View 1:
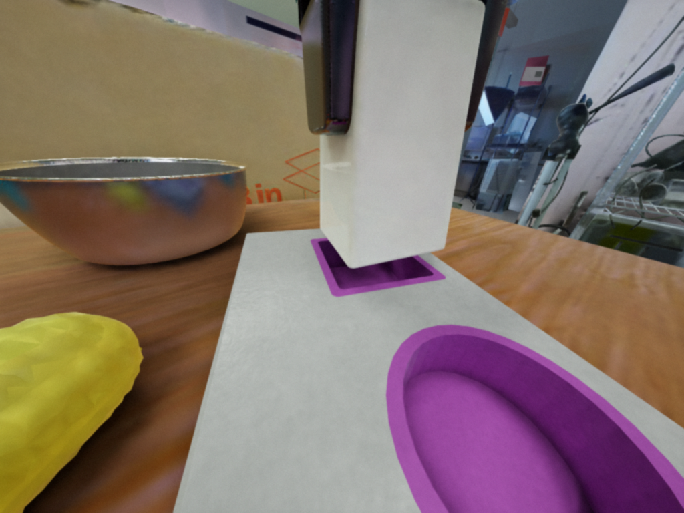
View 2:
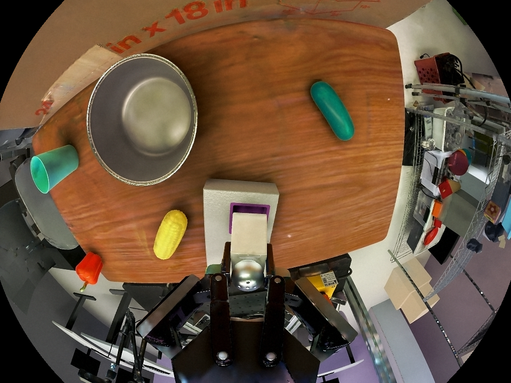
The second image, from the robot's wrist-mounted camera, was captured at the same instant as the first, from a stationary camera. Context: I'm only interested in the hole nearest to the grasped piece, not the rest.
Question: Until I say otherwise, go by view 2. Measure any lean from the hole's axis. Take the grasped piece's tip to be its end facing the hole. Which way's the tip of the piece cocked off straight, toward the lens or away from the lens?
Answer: Away
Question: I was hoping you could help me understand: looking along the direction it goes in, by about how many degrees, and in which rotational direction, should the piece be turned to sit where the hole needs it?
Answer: 3° clockwise
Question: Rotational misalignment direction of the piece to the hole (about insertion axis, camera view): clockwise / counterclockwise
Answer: counterclockwise
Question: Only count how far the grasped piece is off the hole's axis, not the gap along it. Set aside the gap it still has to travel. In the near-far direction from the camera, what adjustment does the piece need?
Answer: Move it nearer the camera.
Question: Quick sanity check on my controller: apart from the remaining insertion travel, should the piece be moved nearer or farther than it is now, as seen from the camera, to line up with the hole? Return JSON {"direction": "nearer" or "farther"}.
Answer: {"direction": "nearer"}
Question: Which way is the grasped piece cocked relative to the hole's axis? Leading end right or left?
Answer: Right
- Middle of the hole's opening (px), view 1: (369, 256)
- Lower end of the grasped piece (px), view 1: (374, 238)
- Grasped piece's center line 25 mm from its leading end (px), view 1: (380, 166)
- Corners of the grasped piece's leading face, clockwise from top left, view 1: (319, 229), (390, 219), (446, 250), (349, 270)
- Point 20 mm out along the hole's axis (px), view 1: (375, 207)
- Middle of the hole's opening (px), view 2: (248, 220)
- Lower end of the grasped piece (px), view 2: (249, 226)
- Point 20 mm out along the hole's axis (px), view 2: (249, 231)
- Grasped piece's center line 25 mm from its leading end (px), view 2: (248, 241)
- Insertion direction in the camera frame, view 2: [-0.07, -0.45, 0.89]
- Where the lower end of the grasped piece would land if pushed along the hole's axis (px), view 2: (248, 221)
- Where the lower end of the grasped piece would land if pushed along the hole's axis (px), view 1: (372, 258)
